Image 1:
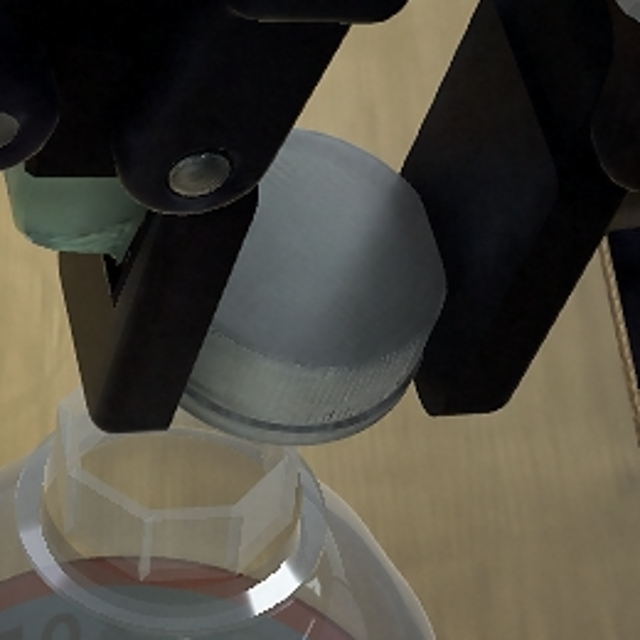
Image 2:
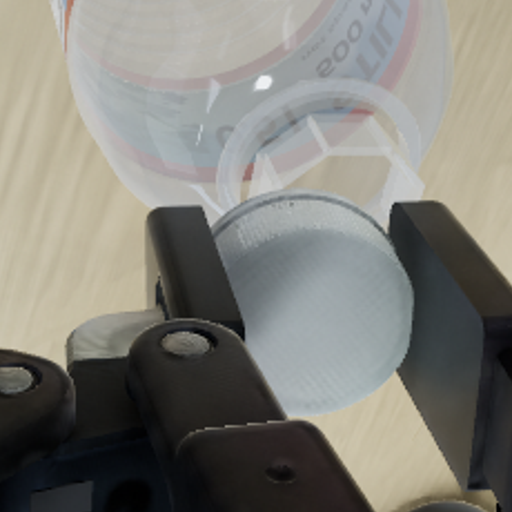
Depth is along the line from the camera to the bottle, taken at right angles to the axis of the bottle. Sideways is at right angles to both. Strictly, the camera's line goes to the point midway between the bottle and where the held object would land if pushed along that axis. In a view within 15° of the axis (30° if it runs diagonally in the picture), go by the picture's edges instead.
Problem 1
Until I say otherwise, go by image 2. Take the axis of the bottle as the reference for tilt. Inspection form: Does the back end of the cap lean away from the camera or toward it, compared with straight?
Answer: The back end leans 15° toward the camera.

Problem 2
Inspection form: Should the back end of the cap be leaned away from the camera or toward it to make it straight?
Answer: The back end should be leaned 15° away from the camera.

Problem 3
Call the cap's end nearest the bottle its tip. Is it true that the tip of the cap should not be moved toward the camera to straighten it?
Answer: No

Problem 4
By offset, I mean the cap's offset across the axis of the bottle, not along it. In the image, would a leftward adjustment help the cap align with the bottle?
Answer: No

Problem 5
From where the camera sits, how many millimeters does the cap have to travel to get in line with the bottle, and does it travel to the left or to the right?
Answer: 11 mm, to the right
